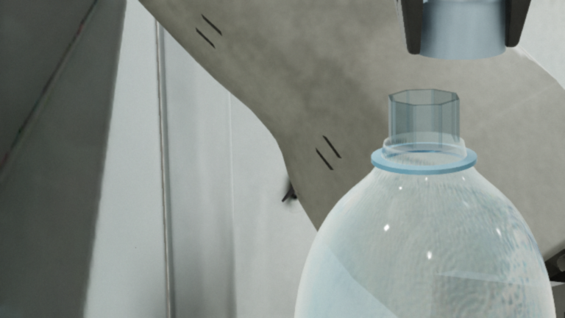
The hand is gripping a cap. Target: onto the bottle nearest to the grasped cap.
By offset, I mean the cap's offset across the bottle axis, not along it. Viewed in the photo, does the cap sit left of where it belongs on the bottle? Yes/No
No
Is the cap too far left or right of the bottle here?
right
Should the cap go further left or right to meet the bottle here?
left
